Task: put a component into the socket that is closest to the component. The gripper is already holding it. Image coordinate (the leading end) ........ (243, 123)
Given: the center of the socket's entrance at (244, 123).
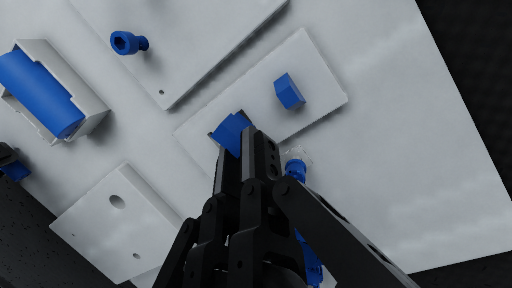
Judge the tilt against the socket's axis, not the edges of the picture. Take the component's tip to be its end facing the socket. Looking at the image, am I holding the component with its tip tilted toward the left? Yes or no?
No
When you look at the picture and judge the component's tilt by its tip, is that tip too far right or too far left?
The tip is too far right.
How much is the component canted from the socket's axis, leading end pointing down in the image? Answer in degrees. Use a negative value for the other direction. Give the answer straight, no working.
-5
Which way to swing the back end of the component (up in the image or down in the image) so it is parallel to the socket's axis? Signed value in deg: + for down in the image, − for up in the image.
-5
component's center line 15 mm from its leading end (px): (235, 133)
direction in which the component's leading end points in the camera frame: [0.28, -0.49, 0.83]
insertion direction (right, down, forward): [0.21, -0.41, 0.89]
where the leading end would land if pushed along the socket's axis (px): (243, 122)
